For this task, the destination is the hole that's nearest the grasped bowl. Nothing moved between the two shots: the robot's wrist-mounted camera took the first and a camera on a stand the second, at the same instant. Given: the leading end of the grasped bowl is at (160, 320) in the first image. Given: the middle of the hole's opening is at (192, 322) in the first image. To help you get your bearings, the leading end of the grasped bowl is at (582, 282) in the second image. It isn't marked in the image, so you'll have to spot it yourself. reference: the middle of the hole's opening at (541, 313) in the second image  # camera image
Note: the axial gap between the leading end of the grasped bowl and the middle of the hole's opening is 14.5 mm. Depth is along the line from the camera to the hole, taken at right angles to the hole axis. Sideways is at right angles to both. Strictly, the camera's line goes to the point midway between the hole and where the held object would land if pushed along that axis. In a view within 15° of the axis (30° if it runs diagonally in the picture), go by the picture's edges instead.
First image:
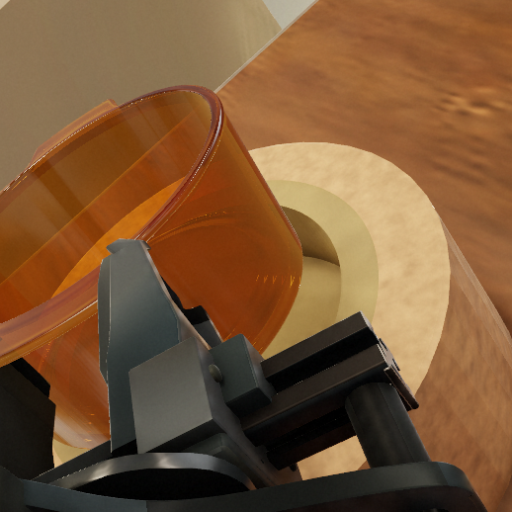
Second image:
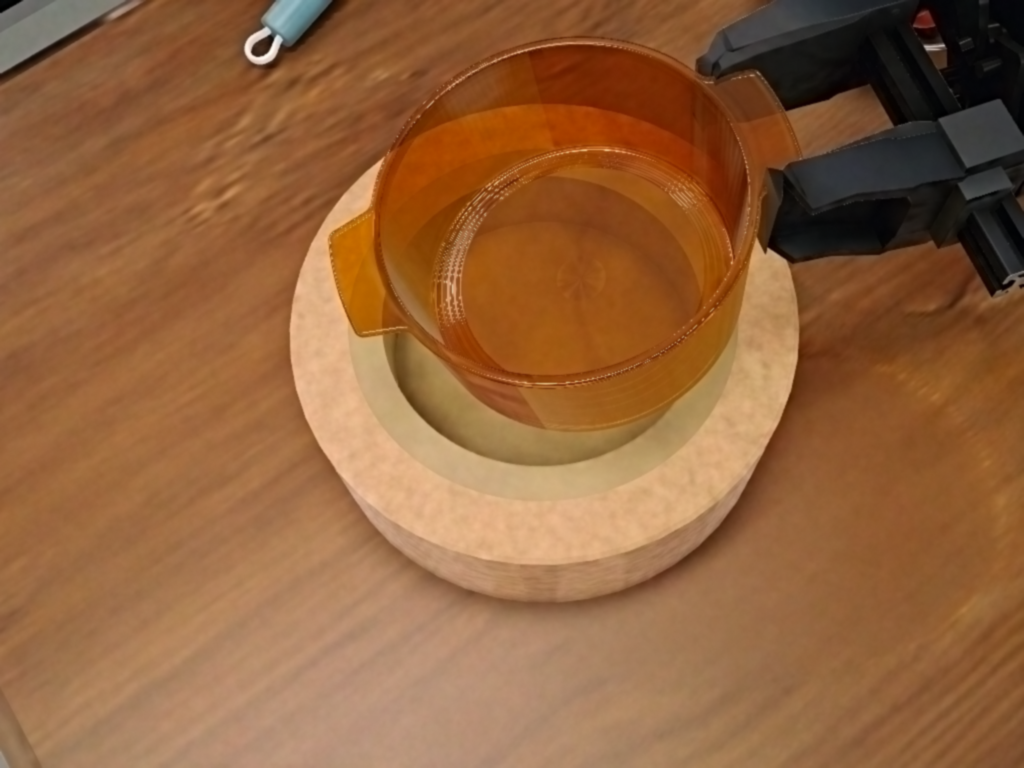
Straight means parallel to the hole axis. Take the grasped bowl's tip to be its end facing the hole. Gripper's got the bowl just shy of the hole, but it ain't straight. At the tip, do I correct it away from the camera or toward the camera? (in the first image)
Away
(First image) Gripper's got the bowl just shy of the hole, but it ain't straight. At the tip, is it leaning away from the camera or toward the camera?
Toward
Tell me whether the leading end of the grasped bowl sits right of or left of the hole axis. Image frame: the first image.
left
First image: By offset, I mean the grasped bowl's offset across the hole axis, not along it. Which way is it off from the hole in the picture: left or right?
Left
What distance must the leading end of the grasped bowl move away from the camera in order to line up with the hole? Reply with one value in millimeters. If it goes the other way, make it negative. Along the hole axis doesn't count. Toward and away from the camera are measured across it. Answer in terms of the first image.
8.8
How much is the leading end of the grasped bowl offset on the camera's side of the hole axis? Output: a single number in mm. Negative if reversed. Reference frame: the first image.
8.8
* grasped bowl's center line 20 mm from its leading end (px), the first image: (113, 264)
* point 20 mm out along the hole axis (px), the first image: (149, 276)
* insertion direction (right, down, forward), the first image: [0.61, 0.63, 0.47]
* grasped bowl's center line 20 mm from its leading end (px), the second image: (571, 244)
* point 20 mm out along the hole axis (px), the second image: (539, 276)
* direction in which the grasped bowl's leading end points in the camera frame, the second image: [0.19, 0.34, 0.92]
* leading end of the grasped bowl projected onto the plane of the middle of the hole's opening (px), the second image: (581, 308)
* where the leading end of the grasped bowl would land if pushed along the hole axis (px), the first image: (191, 352)
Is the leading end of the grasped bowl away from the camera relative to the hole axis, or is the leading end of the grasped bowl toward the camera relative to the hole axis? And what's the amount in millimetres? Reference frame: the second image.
away, 1.2 mm
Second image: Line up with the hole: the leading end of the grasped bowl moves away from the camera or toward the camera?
toward
